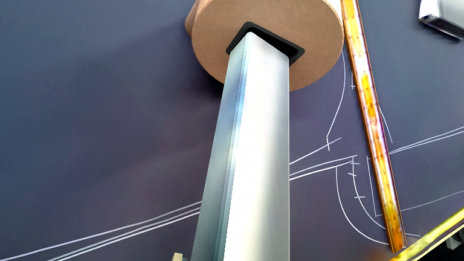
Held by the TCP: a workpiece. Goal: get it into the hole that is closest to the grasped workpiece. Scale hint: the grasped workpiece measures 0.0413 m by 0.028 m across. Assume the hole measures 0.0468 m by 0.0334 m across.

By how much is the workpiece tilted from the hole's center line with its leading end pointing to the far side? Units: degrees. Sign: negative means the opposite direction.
8
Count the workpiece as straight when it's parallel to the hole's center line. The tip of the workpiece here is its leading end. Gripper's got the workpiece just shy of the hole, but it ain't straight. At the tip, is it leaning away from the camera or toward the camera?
Away
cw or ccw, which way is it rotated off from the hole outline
cw
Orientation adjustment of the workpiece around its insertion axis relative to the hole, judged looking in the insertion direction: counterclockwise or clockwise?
counterclockwise
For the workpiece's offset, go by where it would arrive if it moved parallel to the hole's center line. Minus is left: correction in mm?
3.9 mm
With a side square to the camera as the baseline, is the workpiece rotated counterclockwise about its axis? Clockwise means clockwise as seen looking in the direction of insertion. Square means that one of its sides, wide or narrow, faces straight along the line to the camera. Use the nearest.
No
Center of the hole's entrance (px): (264, 51)
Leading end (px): (259, 54)
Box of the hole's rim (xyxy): [230, 25, 300, 73]
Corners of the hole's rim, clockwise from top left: (250, 25), (300, 50), (276, 73), (230, 52)
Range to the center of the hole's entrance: 22.8 cm
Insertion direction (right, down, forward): [0.11, -0.88, 0.46]
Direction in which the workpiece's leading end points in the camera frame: [0.12, -0.81, 0.57]
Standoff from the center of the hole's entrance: 5.4 mm
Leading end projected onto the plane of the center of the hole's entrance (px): (259, 49)
